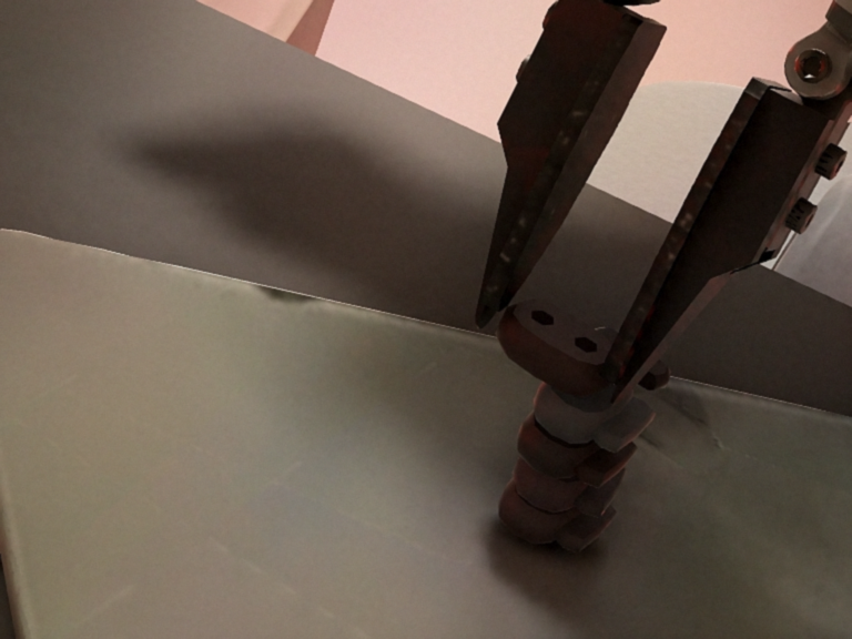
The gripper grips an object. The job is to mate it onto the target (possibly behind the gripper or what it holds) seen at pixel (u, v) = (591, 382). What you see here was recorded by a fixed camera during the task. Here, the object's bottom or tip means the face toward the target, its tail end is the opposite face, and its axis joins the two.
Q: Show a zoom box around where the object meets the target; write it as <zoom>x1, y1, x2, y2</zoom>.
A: <zoom>400, 140, 740, 480</zoom>
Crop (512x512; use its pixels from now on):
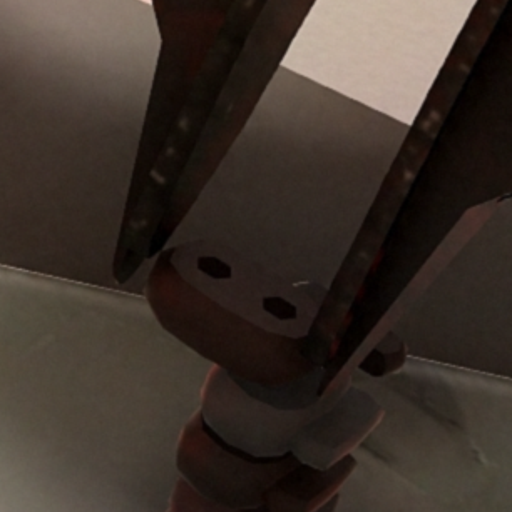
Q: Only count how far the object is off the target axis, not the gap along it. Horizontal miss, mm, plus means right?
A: -8 mm
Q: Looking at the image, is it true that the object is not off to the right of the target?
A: Yes
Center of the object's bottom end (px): (226, 336)
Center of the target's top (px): (288, 364)
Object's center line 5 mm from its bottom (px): (240, 302)
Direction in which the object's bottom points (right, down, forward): [-0.30, 0.78, 0.55]
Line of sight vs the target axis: 57°
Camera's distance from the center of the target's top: 34.7 cm
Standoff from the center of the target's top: 1 mm
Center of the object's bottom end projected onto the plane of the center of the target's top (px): (224, 340)
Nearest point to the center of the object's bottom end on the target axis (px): (290, 360)
